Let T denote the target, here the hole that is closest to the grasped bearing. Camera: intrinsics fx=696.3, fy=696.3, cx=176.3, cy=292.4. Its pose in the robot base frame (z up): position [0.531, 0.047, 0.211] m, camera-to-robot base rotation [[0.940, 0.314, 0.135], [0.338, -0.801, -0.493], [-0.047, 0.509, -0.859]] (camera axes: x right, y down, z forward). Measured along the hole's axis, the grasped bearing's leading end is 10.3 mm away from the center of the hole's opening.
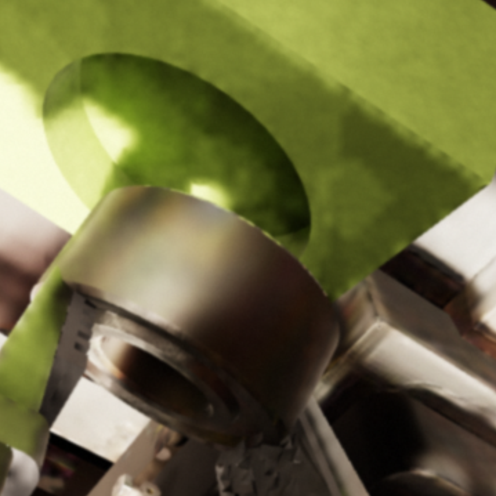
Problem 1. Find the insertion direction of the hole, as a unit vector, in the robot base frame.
[0.27, 0.53, -0.81]
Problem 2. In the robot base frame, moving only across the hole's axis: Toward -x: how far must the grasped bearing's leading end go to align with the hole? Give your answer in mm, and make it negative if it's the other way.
16
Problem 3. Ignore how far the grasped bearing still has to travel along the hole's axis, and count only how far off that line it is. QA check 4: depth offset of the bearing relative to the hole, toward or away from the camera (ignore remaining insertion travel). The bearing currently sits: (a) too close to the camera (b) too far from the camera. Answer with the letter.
b
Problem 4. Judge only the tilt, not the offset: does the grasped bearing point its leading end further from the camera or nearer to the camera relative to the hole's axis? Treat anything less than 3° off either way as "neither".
Nearer
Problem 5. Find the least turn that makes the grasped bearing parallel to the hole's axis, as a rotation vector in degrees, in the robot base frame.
[-4, 1, -1]
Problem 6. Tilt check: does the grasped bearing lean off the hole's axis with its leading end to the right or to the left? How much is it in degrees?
0.6° right
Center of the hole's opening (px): [169, 183]
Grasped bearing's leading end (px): [212, 280]
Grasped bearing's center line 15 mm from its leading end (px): [171, 346]
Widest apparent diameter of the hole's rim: 305 px
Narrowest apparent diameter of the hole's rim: 179 px
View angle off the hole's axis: 55.0°
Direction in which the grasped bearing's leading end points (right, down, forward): [0.50, -0.77, 0.40]
